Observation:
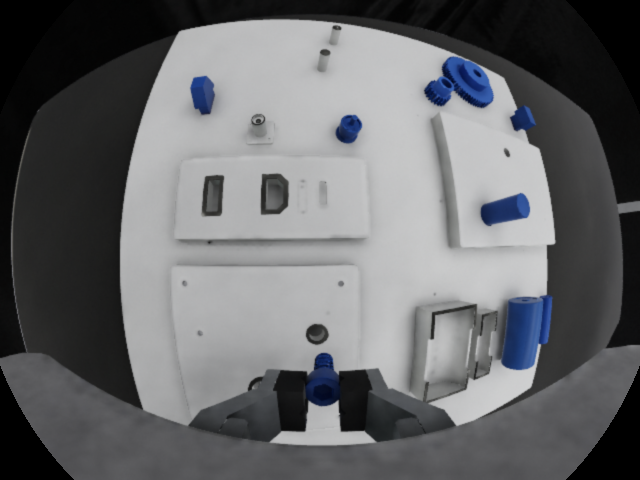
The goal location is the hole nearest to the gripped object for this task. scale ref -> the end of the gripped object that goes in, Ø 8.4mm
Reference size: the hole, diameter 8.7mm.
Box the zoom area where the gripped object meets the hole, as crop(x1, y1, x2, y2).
crop(260, 310, 370, 420)
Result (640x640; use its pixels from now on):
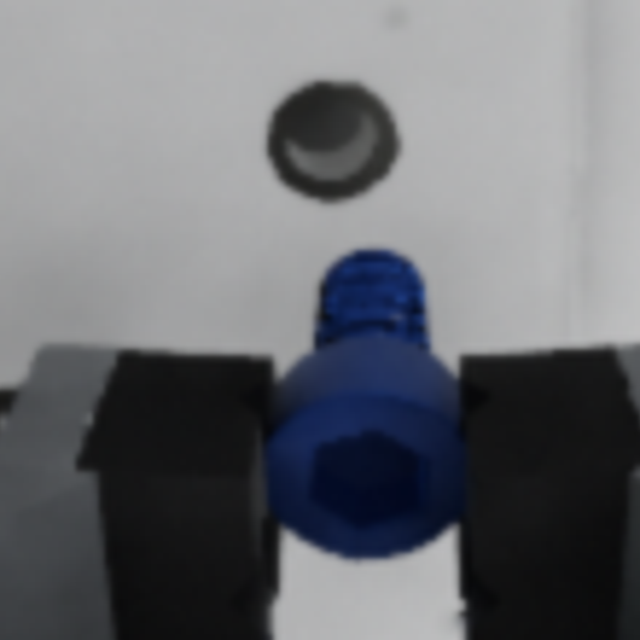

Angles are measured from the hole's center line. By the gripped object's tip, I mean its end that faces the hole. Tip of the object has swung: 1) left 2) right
2

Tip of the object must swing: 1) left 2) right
1

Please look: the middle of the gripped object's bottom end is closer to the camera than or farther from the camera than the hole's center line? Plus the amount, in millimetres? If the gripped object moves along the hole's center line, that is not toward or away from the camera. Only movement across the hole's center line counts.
3.6 mm farther

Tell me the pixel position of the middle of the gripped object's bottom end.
[372, 292]

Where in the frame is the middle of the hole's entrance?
[332, 142]

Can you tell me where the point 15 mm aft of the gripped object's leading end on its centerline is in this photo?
[369, 379]

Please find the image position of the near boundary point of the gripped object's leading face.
[355, 247]

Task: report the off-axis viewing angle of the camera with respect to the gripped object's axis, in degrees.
25

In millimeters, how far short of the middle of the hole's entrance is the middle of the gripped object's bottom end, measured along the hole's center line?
28.2 mm

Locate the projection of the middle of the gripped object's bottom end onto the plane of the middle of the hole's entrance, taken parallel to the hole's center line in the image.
[331, 179]

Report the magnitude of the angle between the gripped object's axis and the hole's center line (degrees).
9
